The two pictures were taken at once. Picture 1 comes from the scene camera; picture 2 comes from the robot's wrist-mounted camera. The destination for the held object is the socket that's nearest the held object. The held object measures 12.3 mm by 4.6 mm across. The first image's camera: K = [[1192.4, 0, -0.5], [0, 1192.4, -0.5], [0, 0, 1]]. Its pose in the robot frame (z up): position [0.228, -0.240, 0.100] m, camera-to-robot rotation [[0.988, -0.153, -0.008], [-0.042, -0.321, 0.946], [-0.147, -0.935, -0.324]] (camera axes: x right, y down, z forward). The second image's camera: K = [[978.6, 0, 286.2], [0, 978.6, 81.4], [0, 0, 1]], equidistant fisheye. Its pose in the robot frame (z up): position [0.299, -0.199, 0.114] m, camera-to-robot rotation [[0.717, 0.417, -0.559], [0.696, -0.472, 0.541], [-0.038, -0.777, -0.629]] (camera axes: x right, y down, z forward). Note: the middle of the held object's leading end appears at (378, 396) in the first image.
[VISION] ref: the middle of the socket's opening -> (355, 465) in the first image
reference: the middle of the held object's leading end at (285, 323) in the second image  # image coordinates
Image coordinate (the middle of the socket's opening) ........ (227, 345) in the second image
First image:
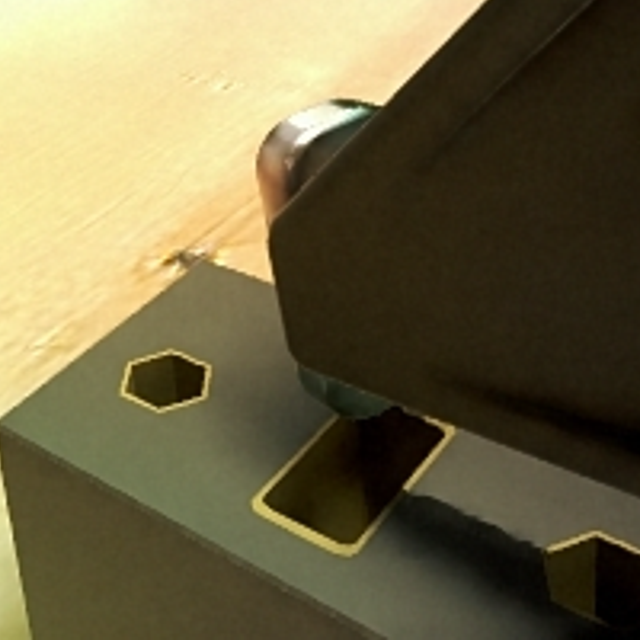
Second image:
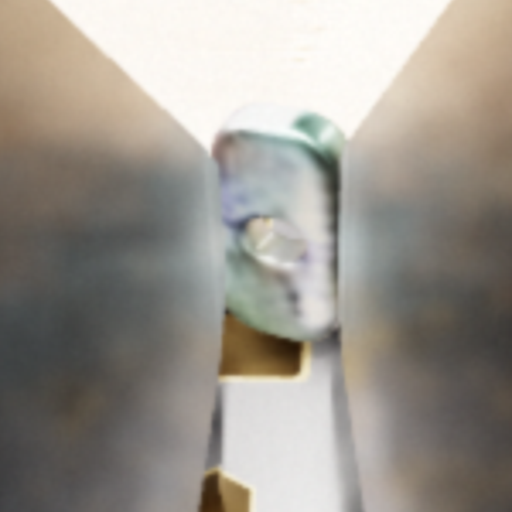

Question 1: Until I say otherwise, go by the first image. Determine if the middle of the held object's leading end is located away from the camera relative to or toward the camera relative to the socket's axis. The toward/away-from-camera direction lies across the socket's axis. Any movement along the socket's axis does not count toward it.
away

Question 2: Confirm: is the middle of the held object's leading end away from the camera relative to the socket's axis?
yes

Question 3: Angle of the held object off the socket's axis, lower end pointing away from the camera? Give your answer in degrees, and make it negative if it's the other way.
-5

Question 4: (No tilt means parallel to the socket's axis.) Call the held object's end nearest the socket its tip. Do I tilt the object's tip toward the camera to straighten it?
No.

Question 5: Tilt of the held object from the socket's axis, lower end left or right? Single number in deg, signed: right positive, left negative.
7

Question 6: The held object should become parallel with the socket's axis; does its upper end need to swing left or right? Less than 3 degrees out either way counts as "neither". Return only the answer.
right

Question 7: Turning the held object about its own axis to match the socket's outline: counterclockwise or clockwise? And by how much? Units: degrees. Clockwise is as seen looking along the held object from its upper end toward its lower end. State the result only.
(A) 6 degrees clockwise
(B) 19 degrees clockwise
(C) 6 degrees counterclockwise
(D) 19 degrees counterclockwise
D

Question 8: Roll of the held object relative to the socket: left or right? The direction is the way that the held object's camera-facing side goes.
left

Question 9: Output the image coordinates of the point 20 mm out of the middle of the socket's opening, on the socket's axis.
(342, 249)

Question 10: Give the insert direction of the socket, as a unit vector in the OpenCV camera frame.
[0.15, 0.93, 0.32]

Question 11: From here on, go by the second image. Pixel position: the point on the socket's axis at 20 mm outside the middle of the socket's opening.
(208, 215)

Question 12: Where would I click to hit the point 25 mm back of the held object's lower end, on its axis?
(279, 121)

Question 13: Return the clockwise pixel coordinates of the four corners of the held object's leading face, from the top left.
(247, 297), (340, 321), (325, 351), (230, 326)

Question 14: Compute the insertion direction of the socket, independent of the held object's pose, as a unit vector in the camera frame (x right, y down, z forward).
[0.04, 0.78, 0.63]

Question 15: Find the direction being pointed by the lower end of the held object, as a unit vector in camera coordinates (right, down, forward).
[0.02, 0.86, 0.51]

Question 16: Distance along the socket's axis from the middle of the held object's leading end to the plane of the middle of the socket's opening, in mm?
2 mm

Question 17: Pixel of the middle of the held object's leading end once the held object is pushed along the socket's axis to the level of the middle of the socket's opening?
(286, 335)

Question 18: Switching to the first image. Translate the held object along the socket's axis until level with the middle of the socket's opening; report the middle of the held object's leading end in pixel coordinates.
(379, 417)
